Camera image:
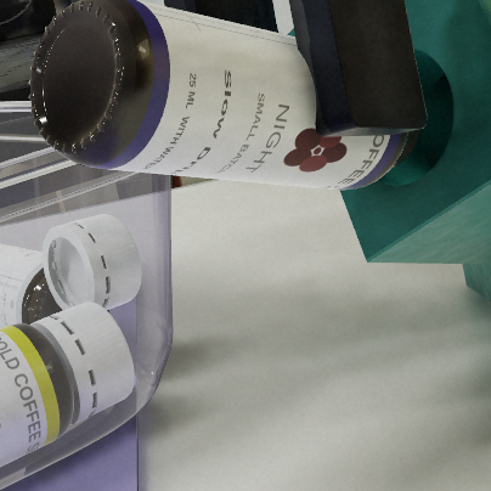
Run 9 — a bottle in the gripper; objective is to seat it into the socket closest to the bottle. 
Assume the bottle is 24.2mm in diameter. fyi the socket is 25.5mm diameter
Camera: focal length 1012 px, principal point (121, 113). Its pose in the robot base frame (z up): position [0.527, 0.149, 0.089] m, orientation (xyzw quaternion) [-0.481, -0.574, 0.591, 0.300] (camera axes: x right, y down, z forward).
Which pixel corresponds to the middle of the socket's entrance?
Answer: (396, 115)
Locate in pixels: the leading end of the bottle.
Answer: (381, 126)
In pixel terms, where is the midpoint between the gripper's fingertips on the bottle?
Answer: (306, 148)
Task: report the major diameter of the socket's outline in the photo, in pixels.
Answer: 139 px
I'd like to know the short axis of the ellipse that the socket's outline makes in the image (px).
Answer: 107 px
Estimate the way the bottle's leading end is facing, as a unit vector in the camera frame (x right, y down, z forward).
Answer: [0.76, 0.10, 0.64]
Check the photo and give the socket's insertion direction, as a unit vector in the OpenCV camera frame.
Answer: [0.83, 0.09, 0.55]
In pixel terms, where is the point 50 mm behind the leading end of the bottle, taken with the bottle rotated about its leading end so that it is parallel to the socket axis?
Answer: (154, 99)
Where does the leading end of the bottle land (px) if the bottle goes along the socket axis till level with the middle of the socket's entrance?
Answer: (401, 128)
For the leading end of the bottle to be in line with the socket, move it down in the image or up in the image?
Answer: up
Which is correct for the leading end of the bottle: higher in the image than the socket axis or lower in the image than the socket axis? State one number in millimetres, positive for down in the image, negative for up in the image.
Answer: +2.2
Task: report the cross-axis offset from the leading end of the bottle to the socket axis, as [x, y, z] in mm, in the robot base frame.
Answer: [-1.3, -0.5, 2.2]
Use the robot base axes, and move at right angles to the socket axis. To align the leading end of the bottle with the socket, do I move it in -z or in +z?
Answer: +z
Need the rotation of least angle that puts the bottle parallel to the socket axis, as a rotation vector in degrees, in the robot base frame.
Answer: [2, -1, -6]
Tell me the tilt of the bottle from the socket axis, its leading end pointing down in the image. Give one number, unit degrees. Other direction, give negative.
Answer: +1
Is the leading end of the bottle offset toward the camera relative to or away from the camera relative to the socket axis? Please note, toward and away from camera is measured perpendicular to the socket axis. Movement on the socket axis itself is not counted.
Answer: toward
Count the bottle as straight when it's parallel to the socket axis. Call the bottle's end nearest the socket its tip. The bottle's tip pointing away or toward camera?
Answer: away
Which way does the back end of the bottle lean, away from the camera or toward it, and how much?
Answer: Toward the camera, 7 degrees.
